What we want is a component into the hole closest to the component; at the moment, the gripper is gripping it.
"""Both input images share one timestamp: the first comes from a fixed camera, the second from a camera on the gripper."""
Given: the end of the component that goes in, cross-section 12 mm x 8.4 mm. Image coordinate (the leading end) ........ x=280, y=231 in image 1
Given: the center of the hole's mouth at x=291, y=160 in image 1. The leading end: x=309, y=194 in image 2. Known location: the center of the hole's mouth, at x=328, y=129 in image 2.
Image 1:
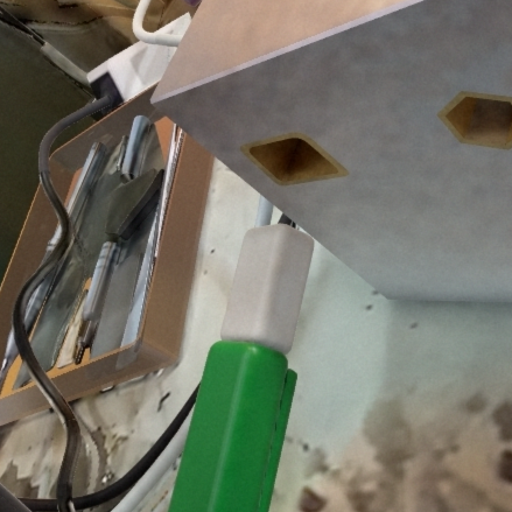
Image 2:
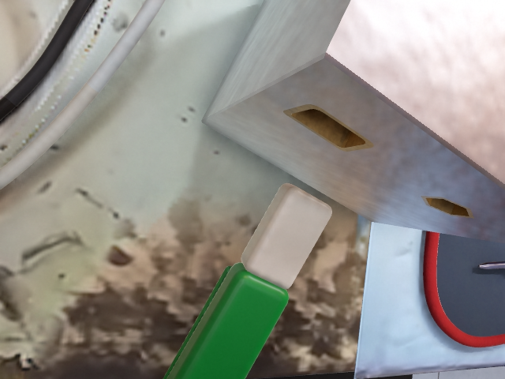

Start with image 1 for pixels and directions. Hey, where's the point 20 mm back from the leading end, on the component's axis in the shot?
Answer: x=249, y=367
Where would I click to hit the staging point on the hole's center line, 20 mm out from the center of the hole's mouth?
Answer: x=243, y=275
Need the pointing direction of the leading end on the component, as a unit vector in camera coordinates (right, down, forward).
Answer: [0.24, -0.94, 0.24]
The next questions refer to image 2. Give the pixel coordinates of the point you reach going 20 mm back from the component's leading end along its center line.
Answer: x=255, y=288
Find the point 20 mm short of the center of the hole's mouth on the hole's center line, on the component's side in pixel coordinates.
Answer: x=282, y=228
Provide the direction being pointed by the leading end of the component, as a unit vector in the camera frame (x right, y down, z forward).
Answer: [0.49, -0.87, -0.04]
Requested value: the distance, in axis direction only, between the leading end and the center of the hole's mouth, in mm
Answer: 12.0
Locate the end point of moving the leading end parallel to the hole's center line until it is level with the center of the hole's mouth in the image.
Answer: x=335, y=136
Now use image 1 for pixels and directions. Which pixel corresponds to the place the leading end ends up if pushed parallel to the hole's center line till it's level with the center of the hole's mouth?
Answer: x=308, y=163
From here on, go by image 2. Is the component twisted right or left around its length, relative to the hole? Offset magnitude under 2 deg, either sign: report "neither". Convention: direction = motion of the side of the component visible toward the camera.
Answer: Left
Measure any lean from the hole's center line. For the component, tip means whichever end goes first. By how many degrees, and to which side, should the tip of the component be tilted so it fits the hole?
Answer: 4.6° to the left
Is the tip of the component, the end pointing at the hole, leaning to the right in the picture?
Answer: Yes
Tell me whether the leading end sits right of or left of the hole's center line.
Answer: Right
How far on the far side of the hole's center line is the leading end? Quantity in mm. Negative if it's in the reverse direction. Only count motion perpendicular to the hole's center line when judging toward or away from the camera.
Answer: 2.3
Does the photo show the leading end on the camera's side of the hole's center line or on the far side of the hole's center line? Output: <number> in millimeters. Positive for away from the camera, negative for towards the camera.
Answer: 2.3
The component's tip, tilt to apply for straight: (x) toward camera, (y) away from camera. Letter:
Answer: y
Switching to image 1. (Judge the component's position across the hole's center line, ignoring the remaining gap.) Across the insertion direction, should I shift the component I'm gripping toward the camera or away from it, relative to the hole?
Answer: I should shift it away from the camera.
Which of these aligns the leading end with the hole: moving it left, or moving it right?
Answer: Left
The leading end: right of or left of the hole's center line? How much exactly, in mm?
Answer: 2.6 mm right
